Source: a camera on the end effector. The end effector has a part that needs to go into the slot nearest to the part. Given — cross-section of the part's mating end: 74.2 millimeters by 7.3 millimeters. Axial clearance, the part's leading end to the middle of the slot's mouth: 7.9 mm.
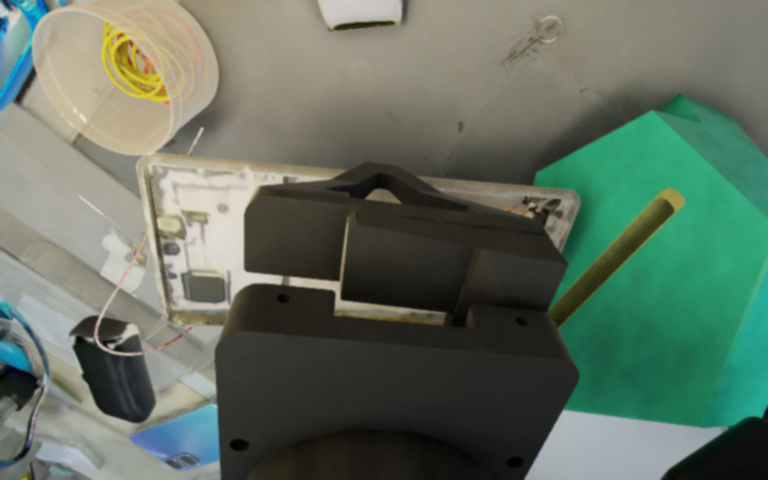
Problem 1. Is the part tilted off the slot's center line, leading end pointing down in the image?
no

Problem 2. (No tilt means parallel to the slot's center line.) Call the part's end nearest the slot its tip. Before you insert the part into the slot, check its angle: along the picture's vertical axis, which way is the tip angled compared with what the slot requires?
Up

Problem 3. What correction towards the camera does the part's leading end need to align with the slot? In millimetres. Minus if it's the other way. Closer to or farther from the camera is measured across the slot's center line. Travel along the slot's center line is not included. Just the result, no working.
18.3

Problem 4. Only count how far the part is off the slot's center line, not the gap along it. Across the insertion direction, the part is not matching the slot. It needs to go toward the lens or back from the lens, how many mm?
Toward the lens, 18.3 mm.

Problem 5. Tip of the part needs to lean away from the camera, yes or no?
Yes

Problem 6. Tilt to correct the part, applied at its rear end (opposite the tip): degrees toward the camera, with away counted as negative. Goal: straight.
13°

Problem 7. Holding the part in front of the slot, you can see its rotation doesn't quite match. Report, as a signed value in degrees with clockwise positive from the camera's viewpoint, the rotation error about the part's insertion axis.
-13 degrees
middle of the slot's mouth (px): (600, 271)
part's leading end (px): (552, 268)
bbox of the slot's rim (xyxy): [545, 199, 673, 330]
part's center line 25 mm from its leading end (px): (497, 265)
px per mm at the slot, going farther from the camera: 2.0
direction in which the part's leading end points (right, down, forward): [0.99, 0.06, 0.15]
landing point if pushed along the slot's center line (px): (566, 269)
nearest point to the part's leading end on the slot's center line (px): (585, 269)
